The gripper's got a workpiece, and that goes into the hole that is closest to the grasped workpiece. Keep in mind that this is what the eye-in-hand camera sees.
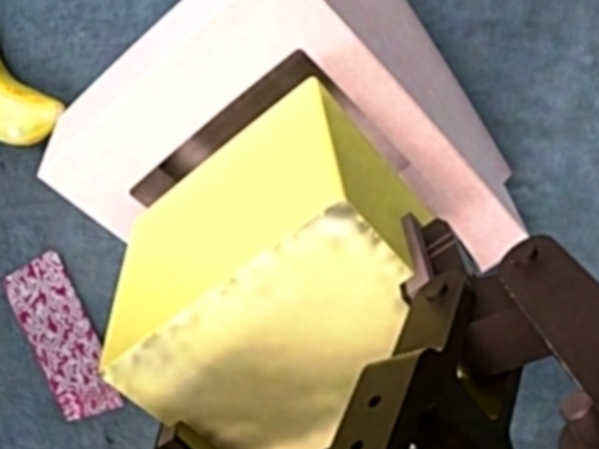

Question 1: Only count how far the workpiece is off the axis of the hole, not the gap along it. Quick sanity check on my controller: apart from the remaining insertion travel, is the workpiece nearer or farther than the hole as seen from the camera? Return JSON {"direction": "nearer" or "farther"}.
{"direction": "farther"}

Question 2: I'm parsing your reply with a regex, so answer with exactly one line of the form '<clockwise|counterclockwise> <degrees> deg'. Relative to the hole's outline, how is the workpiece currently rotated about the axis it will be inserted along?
clockwise 2 deg

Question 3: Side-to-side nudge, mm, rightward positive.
-1 mm

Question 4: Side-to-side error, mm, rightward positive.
1 mm

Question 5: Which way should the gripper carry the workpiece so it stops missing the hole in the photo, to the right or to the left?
It should carry it to the left.

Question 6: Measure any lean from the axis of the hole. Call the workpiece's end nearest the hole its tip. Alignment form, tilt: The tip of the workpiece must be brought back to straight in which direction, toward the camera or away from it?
The tip must be brought back 8° toward the camera.
